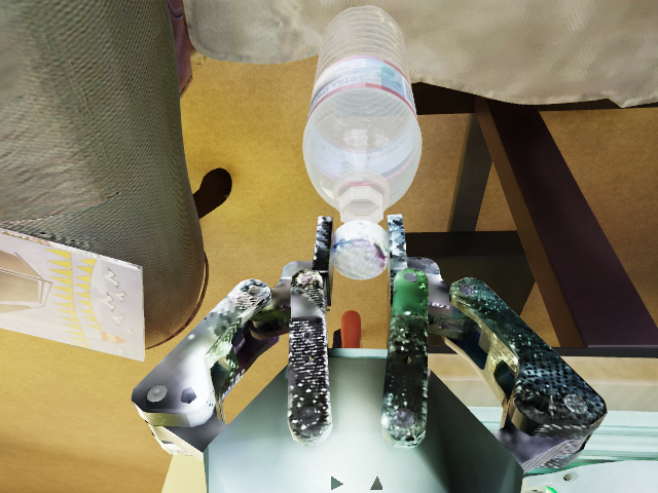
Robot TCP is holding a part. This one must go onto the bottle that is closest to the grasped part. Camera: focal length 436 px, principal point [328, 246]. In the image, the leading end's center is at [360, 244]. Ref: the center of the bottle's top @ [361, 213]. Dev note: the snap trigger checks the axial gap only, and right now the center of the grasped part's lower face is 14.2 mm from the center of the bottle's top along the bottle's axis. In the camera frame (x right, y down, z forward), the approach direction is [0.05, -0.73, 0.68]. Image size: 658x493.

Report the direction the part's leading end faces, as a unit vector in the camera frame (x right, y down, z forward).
[0.07, -0.60, 0.79]

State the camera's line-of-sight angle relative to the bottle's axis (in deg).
42

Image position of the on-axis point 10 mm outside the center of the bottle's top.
[361, 228]

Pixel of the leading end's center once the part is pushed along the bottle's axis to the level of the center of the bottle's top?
[360, 222]

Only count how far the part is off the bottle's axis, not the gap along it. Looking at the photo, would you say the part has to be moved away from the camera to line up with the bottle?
No

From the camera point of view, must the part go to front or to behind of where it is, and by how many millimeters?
To front, 6 mm

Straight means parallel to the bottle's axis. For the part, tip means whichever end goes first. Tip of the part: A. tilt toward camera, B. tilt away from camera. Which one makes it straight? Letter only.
A

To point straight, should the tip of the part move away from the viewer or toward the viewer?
toward

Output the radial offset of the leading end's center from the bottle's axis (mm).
6
